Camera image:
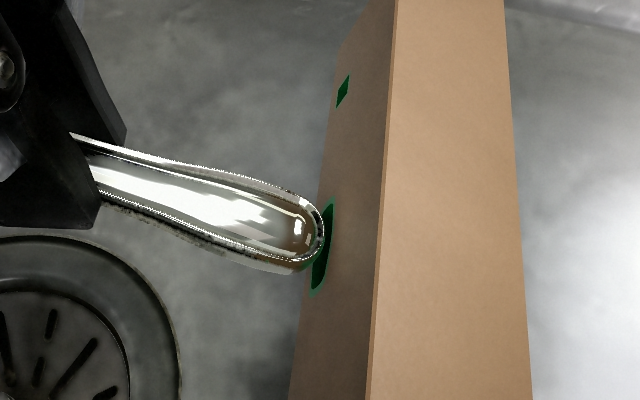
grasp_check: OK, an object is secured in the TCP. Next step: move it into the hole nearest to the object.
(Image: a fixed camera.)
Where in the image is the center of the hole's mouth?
(322, 245)
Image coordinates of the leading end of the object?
(321, 243)
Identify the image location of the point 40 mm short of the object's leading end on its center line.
(155, 189)
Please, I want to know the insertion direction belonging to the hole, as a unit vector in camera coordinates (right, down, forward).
[0.91, 0.31, 0.27]
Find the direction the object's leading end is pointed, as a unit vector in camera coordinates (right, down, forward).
[0.89, 0.32, 0.32]
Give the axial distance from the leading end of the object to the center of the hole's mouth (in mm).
0.6 mm
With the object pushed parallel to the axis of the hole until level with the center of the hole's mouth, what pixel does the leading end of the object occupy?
(323, 244)
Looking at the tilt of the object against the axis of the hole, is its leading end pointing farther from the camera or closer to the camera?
farther
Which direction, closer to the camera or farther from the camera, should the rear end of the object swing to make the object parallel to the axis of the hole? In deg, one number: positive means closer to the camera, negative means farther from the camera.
-2.9
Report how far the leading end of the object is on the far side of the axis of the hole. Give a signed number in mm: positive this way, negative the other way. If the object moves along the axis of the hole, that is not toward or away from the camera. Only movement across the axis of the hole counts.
-0.6
